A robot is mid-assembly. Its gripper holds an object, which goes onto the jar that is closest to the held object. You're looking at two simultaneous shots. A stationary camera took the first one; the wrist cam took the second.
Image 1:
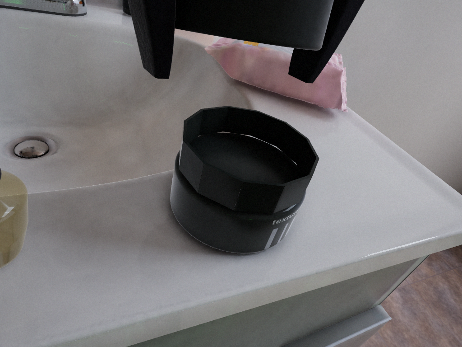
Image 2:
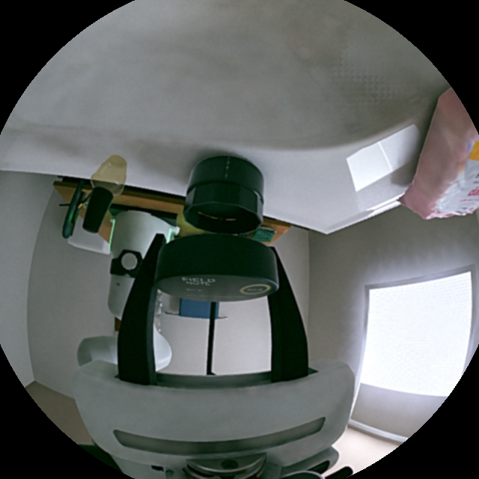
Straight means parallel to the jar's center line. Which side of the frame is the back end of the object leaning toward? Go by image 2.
Right

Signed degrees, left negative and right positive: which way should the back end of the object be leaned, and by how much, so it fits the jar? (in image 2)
-4°

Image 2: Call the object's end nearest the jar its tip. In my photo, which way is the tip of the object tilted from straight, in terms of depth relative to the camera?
Away from the camera

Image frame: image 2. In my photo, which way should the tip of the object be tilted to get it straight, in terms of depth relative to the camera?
Toward the camera

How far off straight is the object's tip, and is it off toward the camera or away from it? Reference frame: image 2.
12°, away from the camera

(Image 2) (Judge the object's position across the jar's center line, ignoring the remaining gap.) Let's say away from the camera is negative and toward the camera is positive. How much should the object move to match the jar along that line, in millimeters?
-25.3 mm

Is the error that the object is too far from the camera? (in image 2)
No

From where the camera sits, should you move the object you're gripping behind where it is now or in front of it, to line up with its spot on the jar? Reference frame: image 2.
Behind
